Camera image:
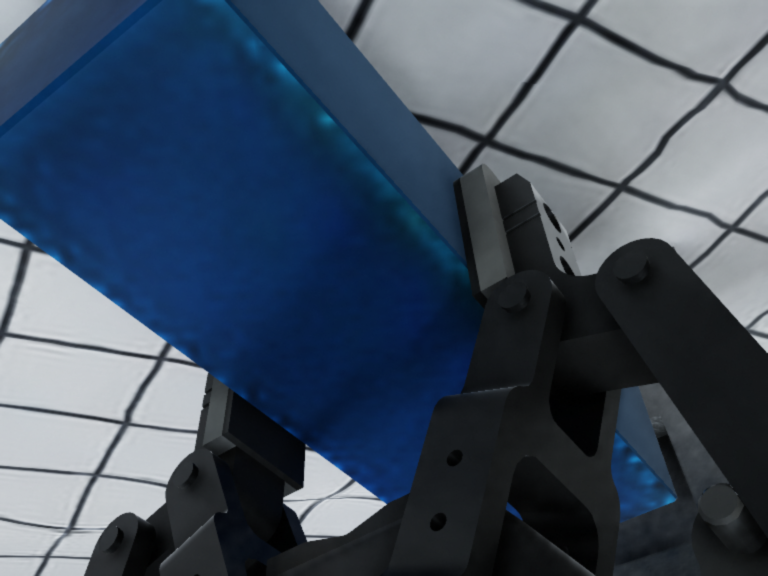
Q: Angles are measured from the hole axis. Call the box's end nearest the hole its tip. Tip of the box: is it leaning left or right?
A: Right.

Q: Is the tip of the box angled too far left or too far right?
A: Too far right

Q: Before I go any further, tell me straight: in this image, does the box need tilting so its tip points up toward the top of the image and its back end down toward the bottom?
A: Yes

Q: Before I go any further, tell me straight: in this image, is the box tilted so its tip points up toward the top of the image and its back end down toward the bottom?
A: No

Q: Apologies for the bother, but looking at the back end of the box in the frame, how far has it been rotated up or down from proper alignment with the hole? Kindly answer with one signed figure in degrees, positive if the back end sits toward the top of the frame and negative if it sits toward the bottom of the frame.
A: +8.7°
